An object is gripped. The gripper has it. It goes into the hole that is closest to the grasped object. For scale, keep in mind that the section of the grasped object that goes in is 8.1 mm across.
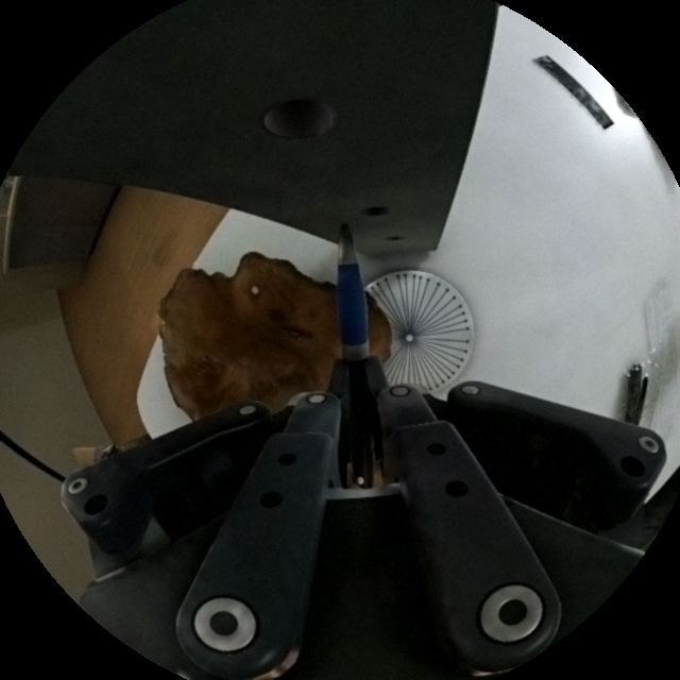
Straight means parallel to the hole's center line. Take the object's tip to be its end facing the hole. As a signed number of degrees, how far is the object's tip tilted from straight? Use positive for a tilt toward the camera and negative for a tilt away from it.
+7°
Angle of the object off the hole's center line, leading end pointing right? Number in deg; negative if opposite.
0
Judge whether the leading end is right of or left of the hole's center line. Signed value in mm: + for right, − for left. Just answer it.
-11.2
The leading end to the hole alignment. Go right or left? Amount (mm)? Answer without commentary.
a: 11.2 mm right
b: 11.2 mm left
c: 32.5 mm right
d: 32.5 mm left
a
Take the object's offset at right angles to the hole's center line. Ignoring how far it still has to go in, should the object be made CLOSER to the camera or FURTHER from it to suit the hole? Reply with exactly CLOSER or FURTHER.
CLOSER
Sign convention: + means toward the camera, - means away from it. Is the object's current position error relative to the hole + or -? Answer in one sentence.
The error is -.
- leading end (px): (344, 223)
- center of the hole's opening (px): (376, 211)
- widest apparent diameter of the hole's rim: 29 px
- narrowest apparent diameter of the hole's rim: 8 px
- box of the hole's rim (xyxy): [361, 207, 390, 215]
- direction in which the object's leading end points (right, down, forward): [-0.09, -0.94, -0.32]
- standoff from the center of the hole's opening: 1.4 mm
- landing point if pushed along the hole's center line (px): (344, 220)
